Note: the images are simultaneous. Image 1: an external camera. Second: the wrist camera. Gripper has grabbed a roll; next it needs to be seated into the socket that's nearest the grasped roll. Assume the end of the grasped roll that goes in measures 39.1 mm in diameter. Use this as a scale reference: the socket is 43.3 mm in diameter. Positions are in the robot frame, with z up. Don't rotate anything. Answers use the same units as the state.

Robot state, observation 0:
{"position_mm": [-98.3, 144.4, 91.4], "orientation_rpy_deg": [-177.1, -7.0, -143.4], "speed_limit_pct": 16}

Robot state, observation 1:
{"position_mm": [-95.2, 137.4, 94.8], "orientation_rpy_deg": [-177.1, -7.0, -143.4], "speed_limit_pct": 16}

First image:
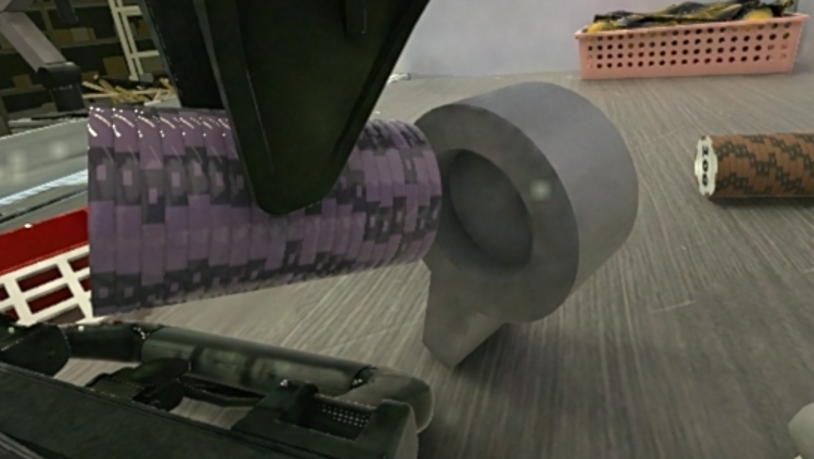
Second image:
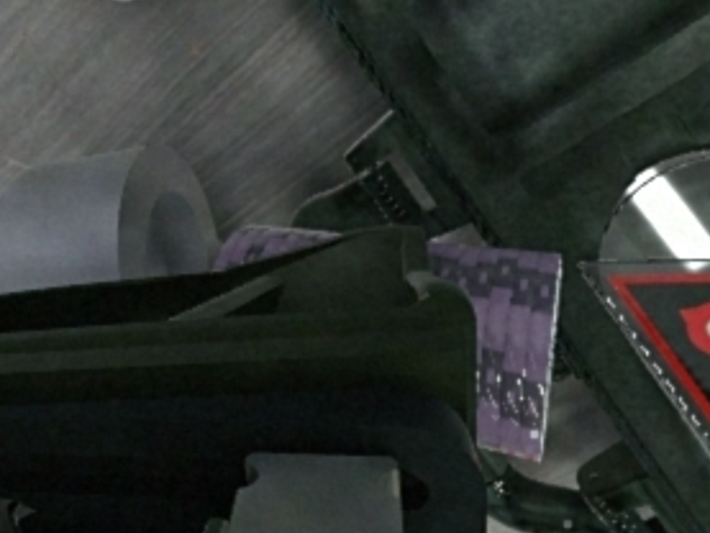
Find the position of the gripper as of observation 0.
[-98.3, 144.4, 91.4]
